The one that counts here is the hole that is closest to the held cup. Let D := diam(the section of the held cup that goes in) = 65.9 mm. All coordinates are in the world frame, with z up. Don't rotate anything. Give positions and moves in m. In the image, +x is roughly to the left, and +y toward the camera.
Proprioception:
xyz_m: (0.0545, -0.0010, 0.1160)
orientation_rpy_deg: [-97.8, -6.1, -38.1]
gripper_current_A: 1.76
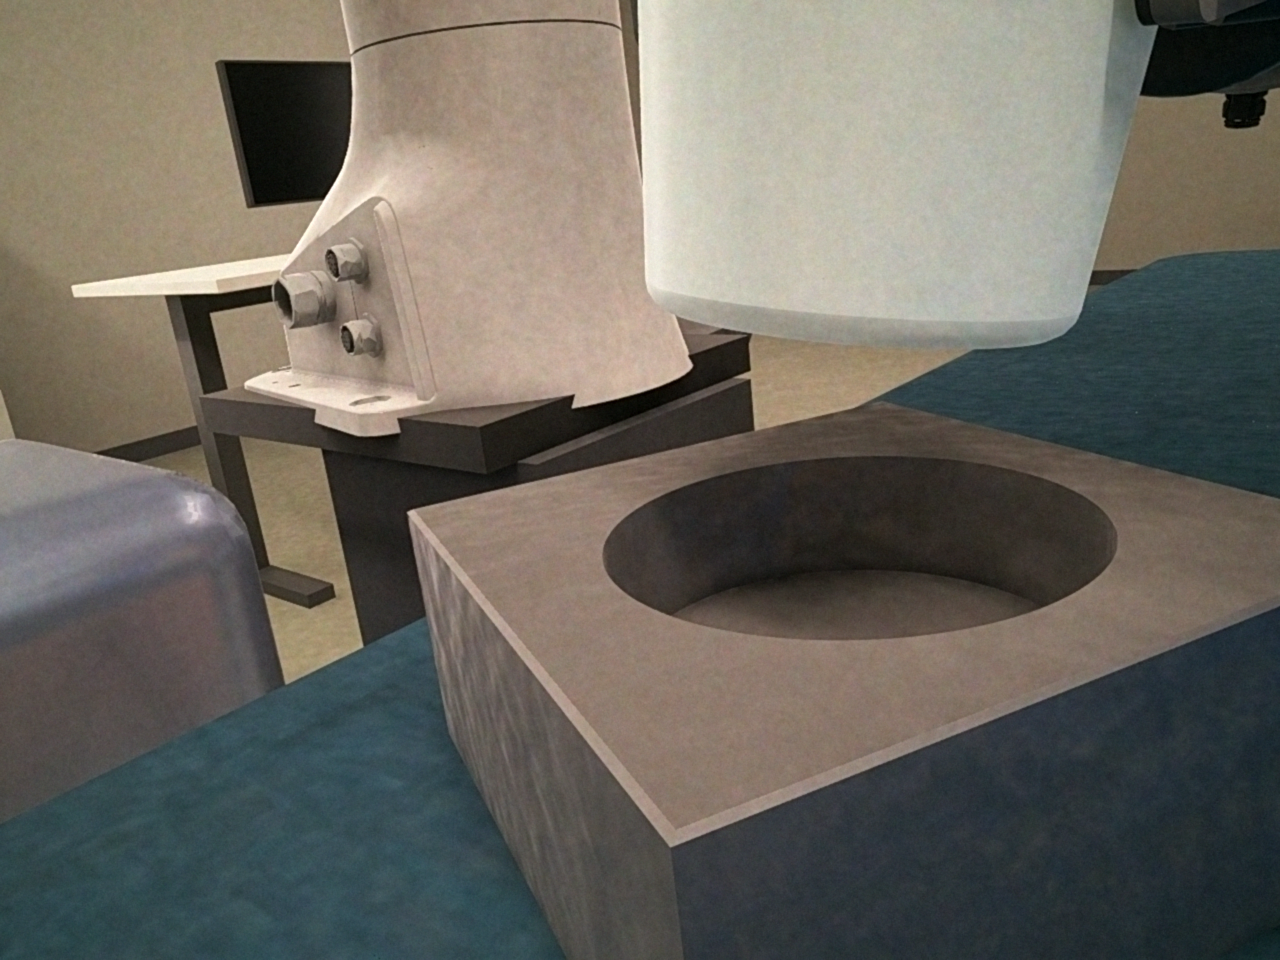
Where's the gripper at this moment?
(0.0545, -0.0010, 0.1160)
